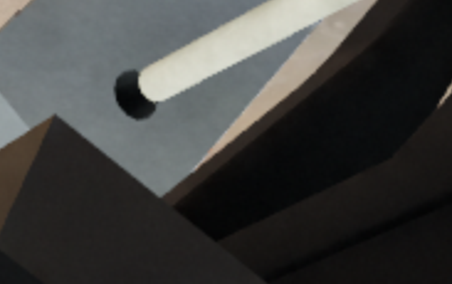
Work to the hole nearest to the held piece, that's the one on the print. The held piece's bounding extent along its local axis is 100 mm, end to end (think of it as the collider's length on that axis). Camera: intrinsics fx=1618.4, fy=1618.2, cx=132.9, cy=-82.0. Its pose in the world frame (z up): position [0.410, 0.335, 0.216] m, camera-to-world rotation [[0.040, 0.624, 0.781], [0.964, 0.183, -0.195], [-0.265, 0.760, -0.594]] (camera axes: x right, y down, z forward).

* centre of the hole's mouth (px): [135, 94]
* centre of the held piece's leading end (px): [153, 84]
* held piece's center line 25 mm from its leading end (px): [272, 21]
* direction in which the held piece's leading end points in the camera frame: [-0.56, 0.38, 0.74]
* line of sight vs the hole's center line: 40°
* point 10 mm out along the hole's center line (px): [177, 72]
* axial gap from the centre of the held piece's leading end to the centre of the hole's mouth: 12.8 mm
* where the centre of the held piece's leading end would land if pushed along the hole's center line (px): [100, 112]
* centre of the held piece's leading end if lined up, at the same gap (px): [189, 66]
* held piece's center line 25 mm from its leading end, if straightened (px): [273, 20]

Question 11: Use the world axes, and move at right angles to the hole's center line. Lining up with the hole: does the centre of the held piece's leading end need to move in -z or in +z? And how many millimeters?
-z, 5.6 mm

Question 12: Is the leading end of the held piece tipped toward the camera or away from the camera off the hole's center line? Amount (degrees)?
0°

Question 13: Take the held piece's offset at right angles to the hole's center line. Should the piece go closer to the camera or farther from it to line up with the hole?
Farther

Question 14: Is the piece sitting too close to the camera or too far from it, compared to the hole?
Too close

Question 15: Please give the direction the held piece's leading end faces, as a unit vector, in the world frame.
[0.79, -0.61, 0.00]

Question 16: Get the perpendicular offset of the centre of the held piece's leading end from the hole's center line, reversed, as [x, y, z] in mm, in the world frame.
[2.7, 3.4, -5.6]
